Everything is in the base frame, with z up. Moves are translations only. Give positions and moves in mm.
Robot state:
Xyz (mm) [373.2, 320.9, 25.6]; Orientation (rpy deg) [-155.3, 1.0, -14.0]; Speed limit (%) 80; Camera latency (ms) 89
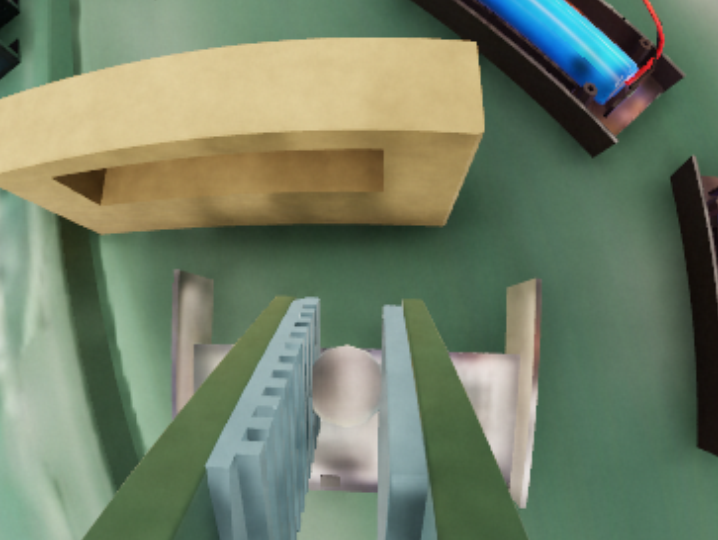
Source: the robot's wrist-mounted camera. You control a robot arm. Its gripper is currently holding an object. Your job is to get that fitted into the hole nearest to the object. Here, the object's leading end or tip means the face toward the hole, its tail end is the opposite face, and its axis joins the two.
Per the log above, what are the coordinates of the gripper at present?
[373.2, 320.9, 25.6]
